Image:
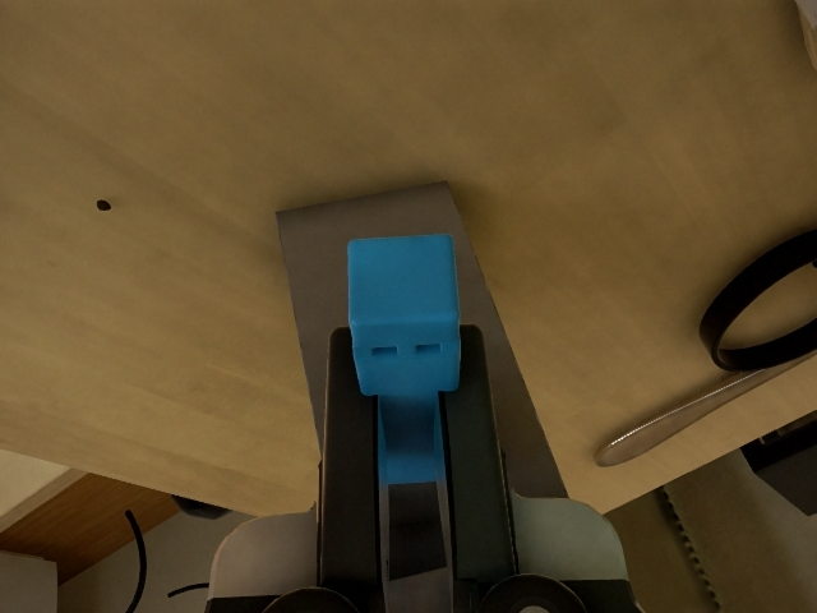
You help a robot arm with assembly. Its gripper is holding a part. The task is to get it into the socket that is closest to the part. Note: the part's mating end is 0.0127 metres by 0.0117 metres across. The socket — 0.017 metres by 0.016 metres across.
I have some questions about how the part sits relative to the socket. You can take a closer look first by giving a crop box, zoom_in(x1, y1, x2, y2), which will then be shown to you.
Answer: zoom_in(240, 133, 720, 613)
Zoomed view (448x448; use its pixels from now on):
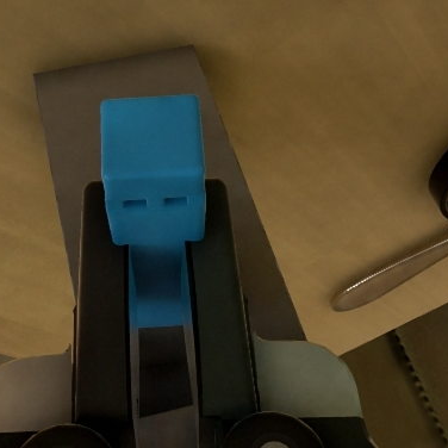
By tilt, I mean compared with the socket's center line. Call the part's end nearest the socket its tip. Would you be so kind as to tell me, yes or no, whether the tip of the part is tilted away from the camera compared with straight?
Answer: Yes
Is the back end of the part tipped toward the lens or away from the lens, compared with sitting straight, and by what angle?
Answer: Toward the lens, 9°
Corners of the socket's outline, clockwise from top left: (112, 336), (200, 316), (224, 397), (130, 420)
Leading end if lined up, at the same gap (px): (167, 359)
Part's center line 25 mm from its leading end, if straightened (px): (161, 227)
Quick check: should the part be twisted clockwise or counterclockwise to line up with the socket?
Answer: counterclockwise
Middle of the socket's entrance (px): (167, 366)
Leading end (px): (163, 298)
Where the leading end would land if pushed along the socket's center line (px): (163, 306)
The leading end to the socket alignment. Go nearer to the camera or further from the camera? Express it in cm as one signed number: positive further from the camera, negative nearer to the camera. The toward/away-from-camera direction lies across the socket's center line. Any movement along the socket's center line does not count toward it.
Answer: -1.2
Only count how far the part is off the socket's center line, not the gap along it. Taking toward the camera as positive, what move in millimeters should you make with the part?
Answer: 12 mm
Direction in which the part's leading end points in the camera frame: [0.02, 0.47, 0.88]
